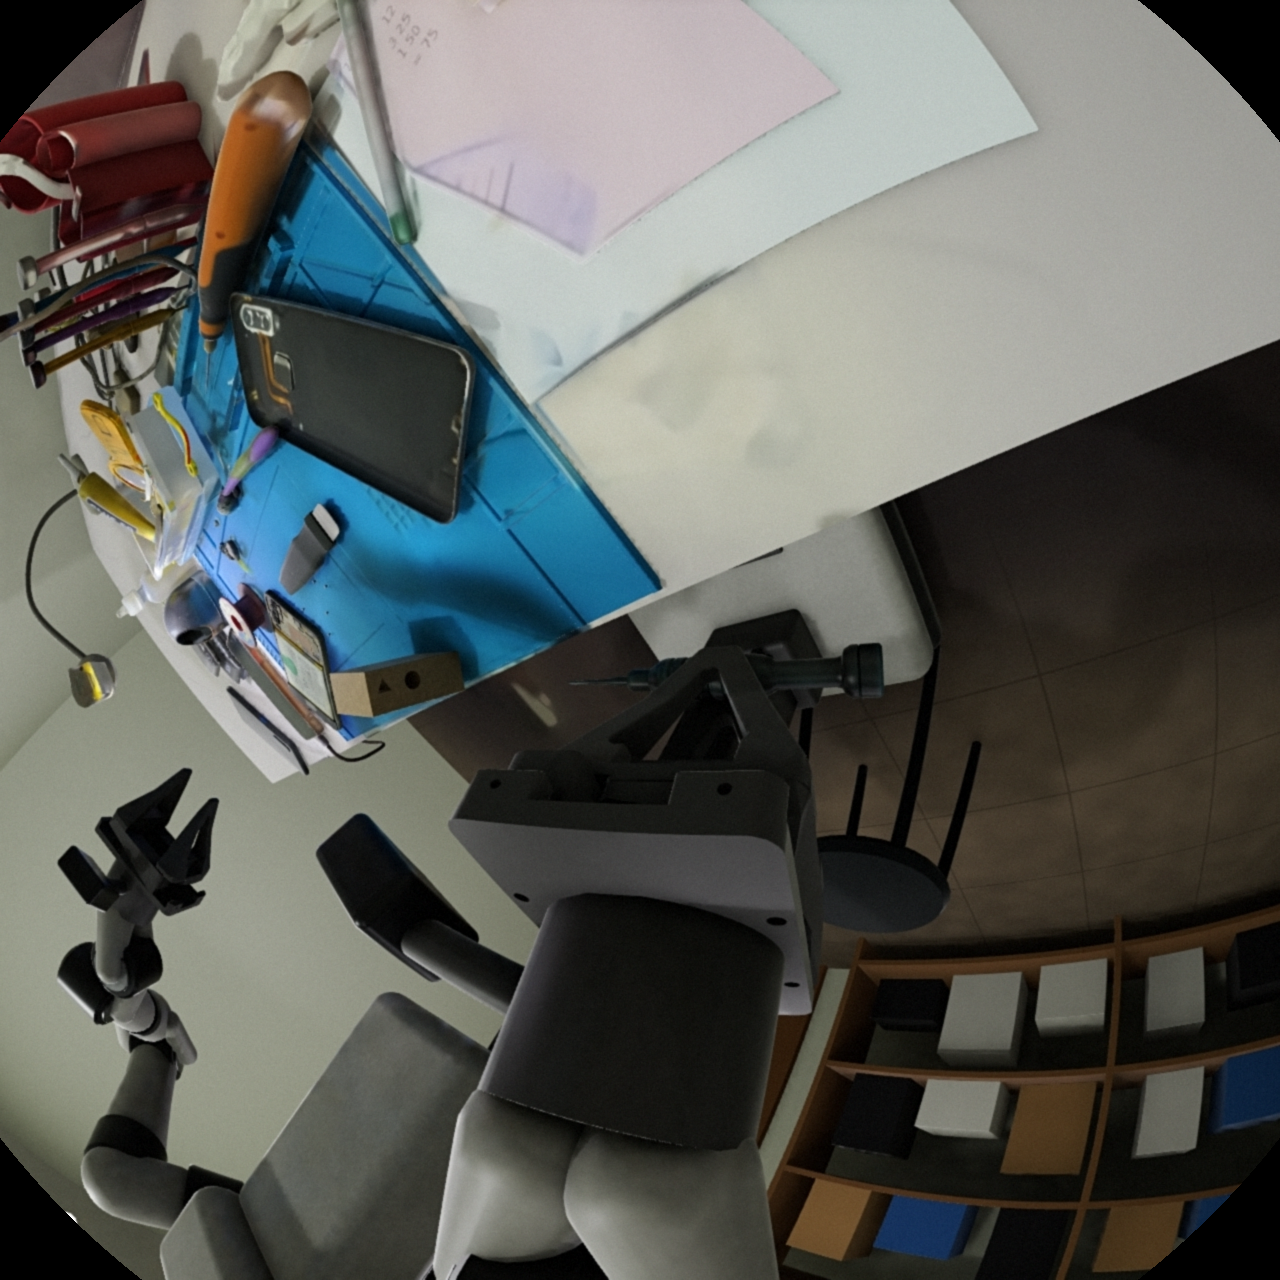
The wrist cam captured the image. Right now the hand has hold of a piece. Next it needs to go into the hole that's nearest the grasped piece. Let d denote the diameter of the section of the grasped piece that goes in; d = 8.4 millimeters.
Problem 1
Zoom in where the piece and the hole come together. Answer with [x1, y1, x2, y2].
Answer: [350, 540, 710, 900]
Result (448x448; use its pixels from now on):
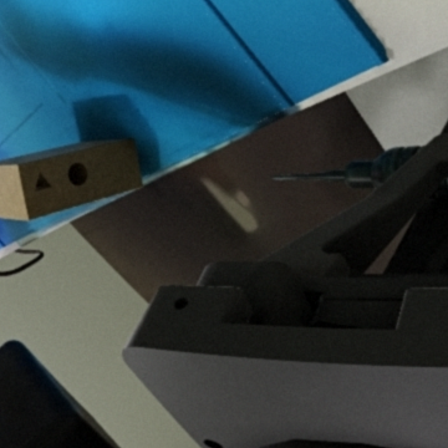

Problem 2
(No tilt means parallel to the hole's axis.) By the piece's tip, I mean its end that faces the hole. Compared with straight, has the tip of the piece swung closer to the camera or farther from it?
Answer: closer

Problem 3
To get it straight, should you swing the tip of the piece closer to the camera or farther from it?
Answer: farther

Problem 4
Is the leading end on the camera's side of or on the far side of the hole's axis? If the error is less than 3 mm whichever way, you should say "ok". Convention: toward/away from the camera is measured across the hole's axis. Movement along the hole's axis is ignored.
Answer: ok

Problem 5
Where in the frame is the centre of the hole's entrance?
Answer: (77, 174)

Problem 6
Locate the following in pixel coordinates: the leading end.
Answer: (270, 177)

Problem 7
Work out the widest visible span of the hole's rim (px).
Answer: 23 px

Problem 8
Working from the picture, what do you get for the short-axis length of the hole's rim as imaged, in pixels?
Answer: 19 px

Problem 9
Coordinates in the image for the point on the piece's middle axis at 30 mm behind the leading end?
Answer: (357, 175)

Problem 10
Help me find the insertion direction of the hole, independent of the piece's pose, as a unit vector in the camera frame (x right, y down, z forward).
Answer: [-0.82, 0.06, 0.57]

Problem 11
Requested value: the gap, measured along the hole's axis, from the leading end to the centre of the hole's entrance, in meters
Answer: 0.1133 m

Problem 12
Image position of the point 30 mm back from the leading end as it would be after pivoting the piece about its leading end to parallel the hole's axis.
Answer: (348, 176)

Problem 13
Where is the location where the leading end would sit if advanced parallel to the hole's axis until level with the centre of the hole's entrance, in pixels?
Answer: (77, 179)
